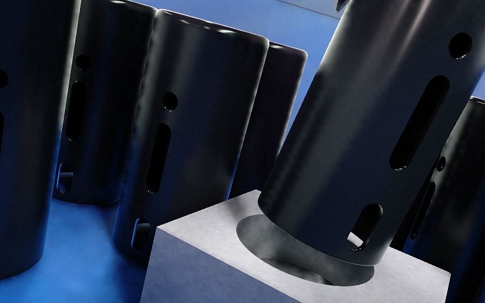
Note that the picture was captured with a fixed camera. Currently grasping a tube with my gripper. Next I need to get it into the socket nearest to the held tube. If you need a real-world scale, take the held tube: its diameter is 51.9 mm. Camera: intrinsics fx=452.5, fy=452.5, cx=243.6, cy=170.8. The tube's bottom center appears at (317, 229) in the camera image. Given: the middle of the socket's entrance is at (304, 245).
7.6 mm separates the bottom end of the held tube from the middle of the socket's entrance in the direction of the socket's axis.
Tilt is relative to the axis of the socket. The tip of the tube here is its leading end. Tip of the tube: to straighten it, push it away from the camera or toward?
Away

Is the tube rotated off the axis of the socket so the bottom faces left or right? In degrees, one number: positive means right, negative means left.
-8

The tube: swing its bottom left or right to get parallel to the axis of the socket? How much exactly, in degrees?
right, 8°
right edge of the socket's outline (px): (374, 270)
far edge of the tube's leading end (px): (321, 213)
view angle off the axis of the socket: 67°
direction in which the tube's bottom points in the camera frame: [-0.40, 0.89, 0.22]
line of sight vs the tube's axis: 74°
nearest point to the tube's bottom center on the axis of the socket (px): (310, 228)
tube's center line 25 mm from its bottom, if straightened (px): (337, 169)
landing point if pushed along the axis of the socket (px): (311, 246)
